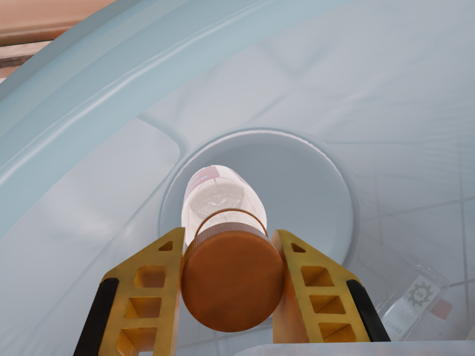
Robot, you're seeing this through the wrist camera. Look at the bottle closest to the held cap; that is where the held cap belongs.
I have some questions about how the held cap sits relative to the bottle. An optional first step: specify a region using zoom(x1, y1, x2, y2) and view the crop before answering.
zoom(130, 156, 330, 356)
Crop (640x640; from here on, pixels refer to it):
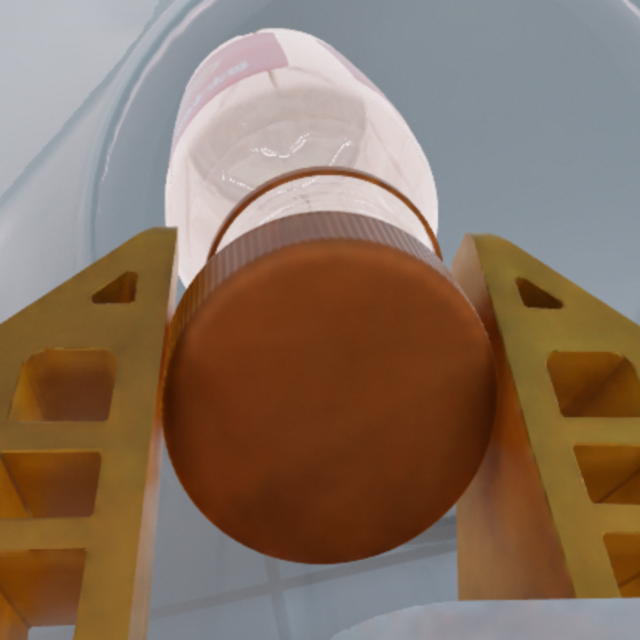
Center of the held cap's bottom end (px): (322, 363)
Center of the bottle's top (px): (334, 316)
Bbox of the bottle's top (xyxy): [220, 206, 445, 423]
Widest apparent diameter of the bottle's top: 228 px
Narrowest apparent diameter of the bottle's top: 213 px
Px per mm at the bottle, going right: 6.5
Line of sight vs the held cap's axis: 23°
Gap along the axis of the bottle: 24.6 mm
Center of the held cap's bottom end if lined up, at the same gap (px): (356, 387)
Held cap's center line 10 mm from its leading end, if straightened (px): (331, 398)
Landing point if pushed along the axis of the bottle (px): (306, 296)

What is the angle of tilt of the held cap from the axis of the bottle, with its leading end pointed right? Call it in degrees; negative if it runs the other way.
0

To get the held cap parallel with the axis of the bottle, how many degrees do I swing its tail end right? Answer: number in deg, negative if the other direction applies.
0

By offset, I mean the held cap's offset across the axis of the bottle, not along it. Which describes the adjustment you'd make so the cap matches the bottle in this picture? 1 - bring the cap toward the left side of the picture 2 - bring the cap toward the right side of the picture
2

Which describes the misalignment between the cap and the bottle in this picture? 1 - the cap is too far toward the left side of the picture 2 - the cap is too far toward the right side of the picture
1

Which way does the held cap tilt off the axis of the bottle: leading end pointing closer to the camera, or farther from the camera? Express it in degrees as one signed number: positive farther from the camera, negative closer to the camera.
+1

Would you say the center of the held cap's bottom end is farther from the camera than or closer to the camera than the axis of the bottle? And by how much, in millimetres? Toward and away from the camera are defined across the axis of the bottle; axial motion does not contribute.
Closer, 4.4 mm
